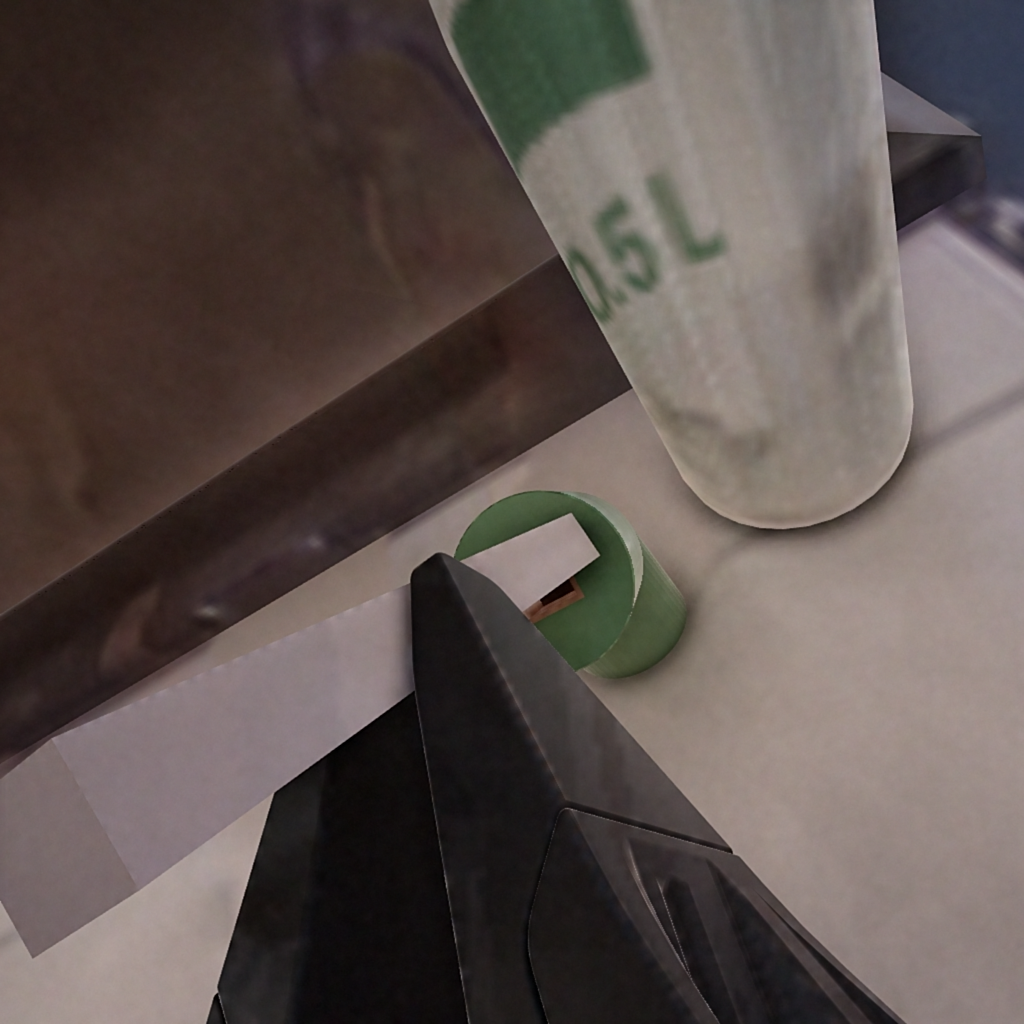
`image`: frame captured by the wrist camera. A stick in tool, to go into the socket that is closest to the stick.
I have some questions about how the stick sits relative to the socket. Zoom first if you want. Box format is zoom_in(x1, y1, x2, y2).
zoom_in(430, 440, 690, 700)
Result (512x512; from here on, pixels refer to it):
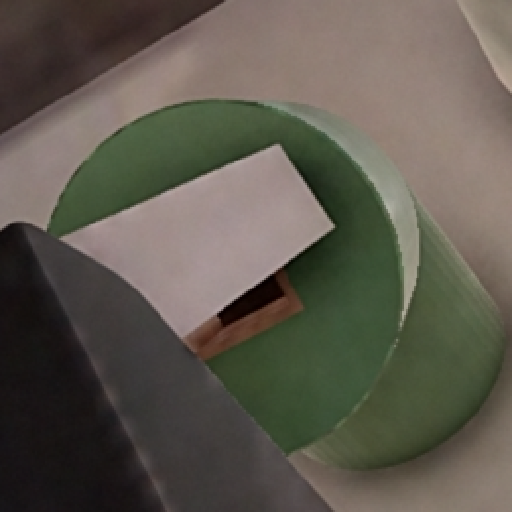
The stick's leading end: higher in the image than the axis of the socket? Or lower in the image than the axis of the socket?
higher
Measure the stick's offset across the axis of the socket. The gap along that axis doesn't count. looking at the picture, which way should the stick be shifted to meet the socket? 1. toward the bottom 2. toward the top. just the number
1
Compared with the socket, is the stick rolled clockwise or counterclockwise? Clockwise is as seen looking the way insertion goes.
counterclockwise
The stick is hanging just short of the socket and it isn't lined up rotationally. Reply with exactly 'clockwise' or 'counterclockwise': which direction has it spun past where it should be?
counterclockwise
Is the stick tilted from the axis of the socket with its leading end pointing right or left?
right
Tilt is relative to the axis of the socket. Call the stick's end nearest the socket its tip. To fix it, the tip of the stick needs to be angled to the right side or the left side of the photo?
It needs to be angled to the left side.
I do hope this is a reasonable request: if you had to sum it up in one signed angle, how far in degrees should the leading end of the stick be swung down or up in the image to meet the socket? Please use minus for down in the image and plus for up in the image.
-5°
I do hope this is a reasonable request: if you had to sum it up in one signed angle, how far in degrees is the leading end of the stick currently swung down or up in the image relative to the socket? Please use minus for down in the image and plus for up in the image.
+5°
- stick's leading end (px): (263, 214)
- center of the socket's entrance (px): (216, 284)
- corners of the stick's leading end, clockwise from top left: (194, 202), (278, 143), (334, 227), (249, 283)
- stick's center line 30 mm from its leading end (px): (151, 279)
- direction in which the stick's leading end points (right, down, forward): [0.33, -0.11, 0.94]
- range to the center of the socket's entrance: 14.2 cm
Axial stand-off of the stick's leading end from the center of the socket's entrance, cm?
Hard to tell when looking along the axis: about 0 to 0.5 cm. A look from the side would settle it.
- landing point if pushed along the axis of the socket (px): (267, 212)
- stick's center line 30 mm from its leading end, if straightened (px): (206, 243)
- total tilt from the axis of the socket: 10°
